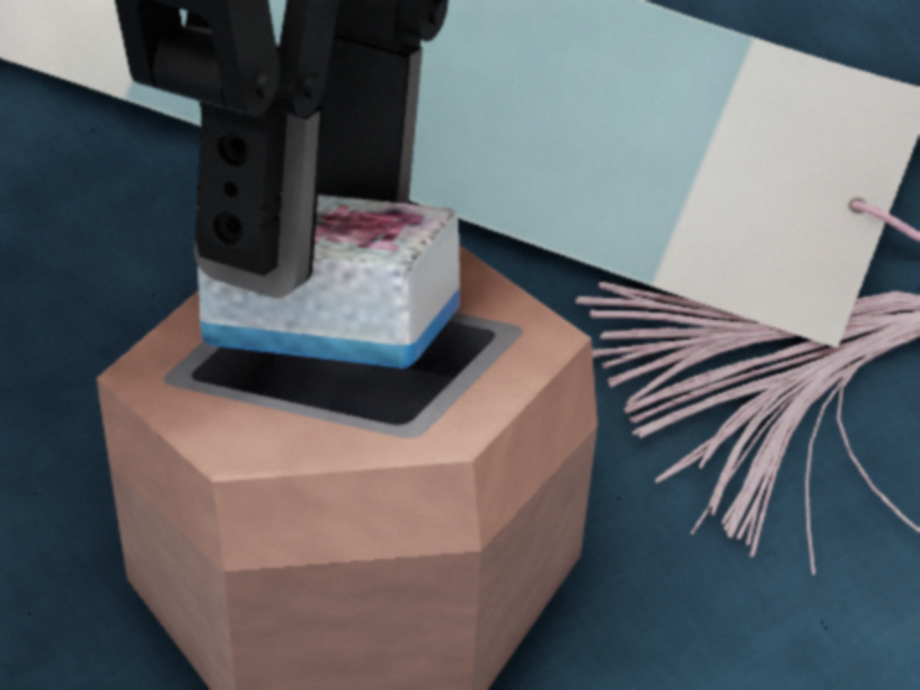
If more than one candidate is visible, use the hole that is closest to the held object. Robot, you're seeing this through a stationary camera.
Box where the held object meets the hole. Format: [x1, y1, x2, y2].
[60, 130, 560, 630]
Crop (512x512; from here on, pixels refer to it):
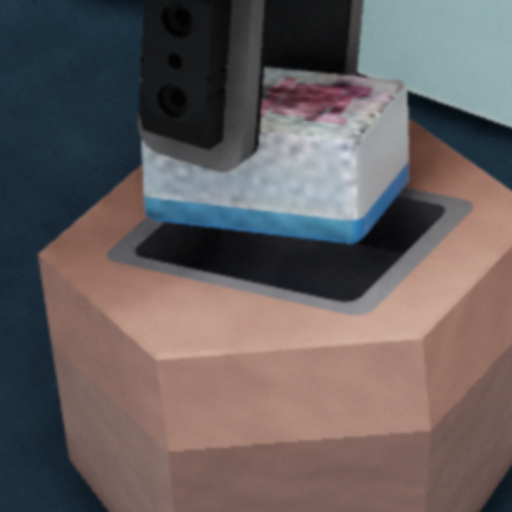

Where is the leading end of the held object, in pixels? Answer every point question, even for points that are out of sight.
[277, 202]

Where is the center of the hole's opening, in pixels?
[289, 231]

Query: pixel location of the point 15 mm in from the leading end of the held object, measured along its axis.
[275, 128]

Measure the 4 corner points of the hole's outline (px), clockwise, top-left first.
[127, 255], [231, 162], [451, 207], [353, 304]

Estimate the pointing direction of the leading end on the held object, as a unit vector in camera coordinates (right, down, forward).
[0.01, 0.92, 0.39]

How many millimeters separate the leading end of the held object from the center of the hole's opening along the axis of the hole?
4 mm

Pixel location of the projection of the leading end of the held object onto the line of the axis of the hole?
[287, 212]

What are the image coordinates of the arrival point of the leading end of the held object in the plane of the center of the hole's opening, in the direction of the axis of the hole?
[280, 220]

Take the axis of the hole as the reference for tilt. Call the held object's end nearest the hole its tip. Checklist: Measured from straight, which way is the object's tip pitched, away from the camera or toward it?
The tip is pitched 6° toward the camera.

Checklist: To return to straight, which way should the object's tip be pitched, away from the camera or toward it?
The tip should be pitched 6° away from the camera.

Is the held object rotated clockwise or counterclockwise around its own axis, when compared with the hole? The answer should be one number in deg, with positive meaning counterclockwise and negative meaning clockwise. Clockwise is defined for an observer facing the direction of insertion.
12

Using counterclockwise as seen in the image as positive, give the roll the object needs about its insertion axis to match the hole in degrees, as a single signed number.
-12

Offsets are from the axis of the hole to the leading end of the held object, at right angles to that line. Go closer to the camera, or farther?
Closer.

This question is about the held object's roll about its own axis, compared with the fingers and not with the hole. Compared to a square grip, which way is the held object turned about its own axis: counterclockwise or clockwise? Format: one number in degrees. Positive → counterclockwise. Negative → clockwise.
10

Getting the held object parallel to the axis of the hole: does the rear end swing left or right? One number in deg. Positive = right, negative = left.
-4
